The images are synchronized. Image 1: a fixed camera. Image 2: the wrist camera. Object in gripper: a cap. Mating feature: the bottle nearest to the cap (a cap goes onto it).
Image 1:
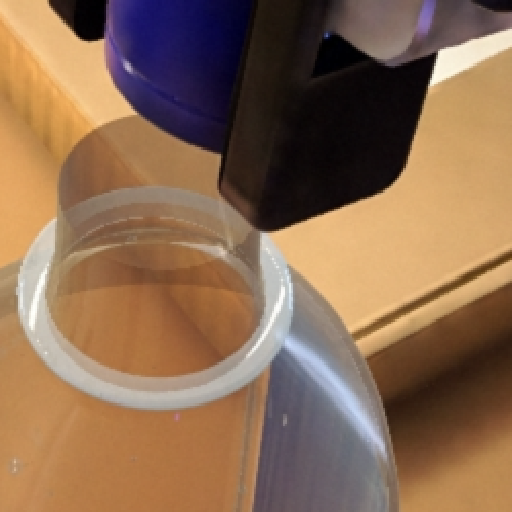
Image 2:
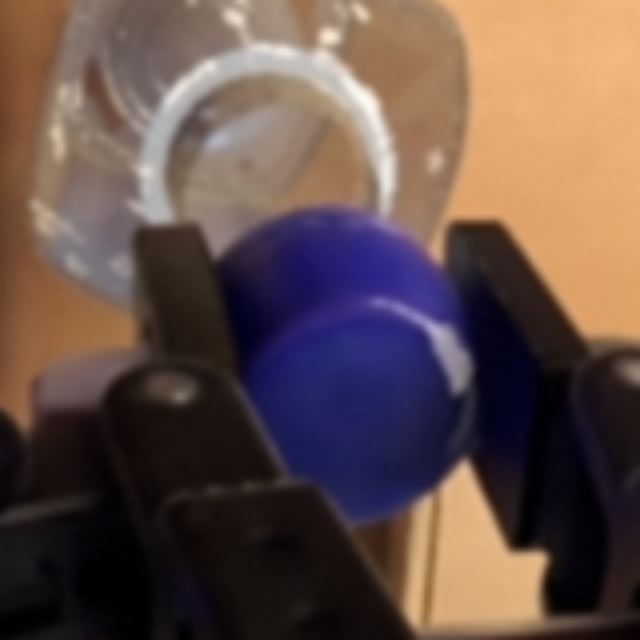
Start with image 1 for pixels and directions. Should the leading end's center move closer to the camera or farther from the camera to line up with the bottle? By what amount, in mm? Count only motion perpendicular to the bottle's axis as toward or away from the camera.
closer, 9.8 mm

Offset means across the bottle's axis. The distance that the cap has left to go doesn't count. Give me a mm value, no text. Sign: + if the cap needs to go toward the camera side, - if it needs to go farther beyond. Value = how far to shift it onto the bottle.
9.8

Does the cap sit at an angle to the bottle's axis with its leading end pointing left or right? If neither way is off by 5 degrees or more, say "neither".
left

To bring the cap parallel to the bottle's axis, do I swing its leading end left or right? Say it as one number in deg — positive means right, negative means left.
8

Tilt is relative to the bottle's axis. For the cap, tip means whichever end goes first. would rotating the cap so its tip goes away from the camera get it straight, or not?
yes

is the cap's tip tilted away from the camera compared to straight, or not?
no
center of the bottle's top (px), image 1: (161, 188)
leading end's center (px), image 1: (233, 81)
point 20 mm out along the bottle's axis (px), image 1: (166, 56)
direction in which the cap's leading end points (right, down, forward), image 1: [-0.22, 0.64, 0.73]
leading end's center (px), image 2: (317, 319)
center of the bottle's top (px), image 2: (283, 204)
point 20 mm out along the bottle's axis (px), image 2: (303, 243)
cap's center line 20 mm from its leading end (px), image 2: (353, 414)
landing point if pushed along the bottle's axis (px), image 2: (309, 301)
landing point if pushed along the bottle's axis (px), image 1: (229, 128)

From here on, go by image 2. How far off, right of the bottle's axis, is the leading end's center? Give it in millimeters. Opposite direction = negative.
3.6

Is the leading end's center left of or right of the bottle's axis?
right
